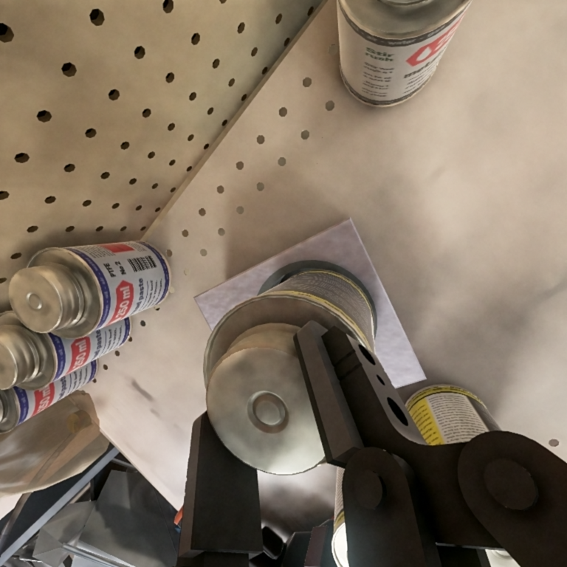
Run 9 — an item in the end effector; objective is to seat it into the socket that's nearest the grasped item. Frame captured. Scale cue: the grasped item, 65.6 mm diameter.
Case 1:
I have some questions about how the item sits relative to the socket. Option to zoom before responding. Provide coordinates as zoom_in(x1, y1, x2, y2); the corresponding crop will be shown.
zoom_in(180, 180, 490, 490)
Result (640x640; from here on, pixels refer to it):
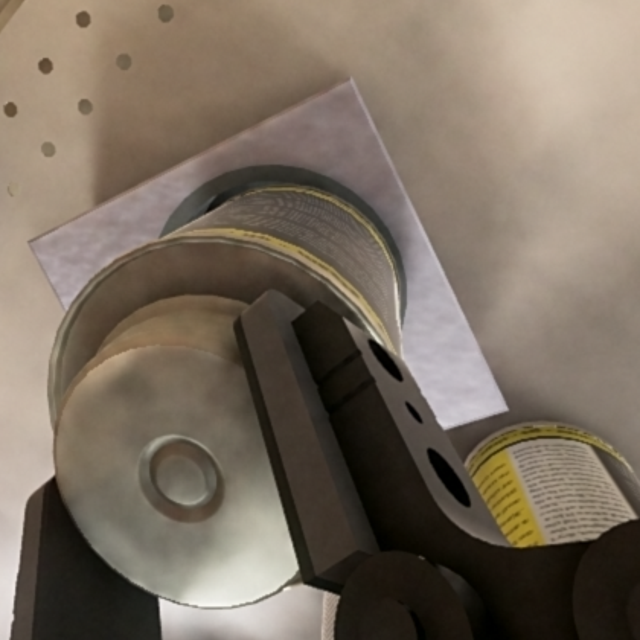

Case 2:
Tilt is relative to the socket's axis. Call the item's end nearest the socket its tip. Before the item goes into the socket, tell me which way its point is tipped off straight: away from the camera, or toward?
Away

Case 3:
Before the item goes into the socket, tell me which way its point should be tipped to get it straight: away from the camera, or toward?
Toward

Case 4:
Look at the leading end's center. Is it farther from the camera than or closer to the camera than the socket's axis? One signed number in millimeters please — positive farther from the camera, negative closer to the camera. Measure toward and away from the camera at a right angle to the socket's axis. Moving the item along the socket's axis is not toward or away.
-5.0

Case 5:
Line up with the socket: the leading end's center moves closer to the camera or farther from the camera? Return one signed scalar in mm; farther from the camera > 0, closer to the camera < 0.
5.0

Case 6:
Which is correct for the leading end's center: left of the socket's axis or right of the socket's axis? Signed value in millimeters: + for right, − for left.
4.1

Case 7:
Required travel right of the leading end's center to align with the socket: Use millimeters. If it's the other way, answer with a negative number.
-4.1

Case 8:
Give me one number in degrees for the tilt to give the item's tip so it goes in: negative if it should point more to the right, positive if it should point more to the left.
+4°
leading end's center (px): (286, 291)
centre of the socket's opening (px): (272, 292)
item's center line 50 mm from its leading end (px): (251, 354)
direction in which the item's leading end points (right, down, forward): [0.28, -0.15, 0.95]
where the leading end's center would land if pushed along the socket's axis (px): (289, 282)
